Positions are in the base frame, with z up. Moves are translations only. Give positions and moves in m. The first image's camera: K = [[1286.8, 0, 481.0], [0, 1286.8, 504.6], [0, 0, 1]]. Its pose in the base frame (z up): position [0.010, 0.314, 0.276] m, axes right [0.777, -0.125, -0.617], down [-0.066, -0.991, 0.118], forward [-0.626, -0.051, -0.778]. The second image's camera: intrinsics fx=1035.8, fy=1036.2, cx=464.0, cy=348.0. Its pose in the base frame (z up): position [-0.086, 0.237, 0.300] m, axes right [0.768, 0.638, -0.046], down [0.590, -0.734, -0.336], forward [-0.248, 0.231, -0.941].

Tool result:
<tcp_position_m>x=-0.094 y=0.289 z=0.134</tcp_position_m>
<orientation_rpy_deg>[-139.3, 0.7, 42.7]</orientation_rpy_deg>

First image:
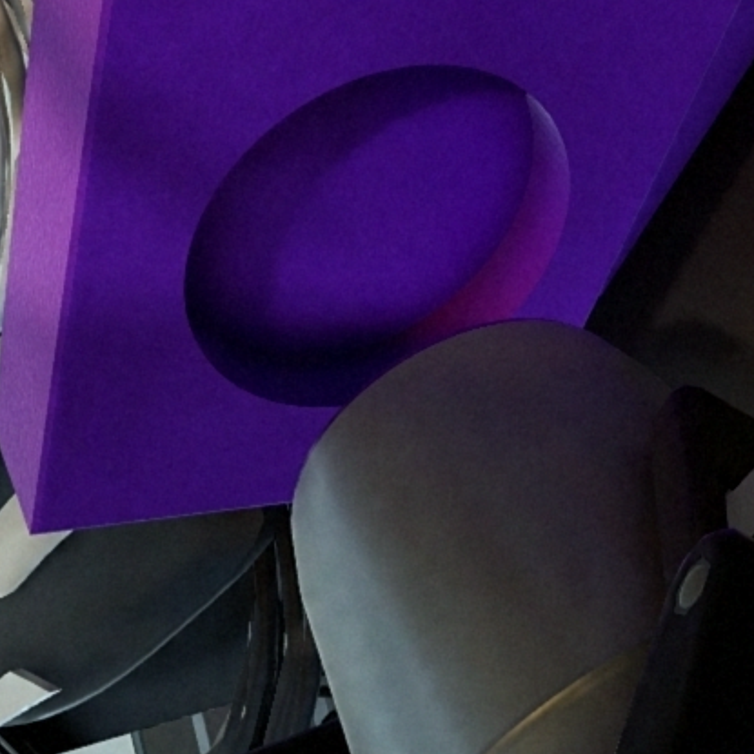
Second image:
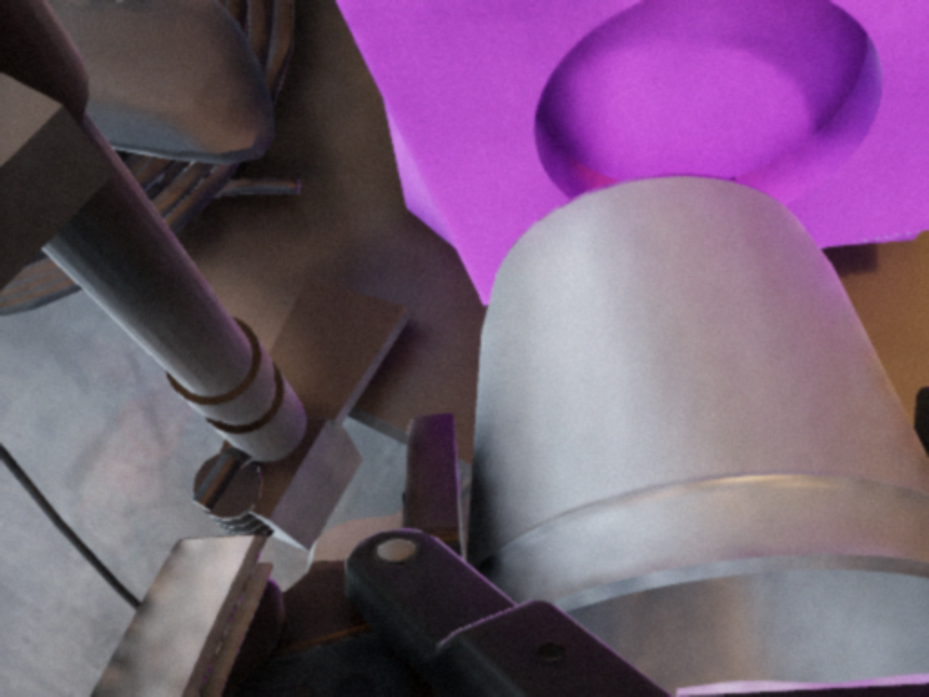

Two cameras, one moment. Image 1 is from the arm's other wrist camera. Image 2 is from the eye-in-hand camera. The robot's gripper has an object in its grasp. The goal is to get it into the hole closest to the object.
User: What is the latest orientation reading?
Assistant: [-139.3, 0.7, 42.7]
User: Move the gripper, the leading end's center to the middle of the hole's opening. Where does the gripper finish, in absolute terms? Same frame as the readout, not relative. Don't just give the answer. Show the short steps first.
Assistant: Now at x=-0.094 y=0.289 z=0.134
Move by x=-0.012 y=0.034 z=-0.002
x: -0.094 - 0.012 = -0.106
y: 0.289 + 0.034 = 0.323
z: 0.134 - 0.002 = 0.132
=> x=-0.106 y=0.323 z=0.132
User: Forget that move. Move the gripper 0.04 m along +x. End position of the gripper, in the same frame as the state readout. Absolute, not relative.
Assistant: x=-0.054 y=0.289 z=0.134
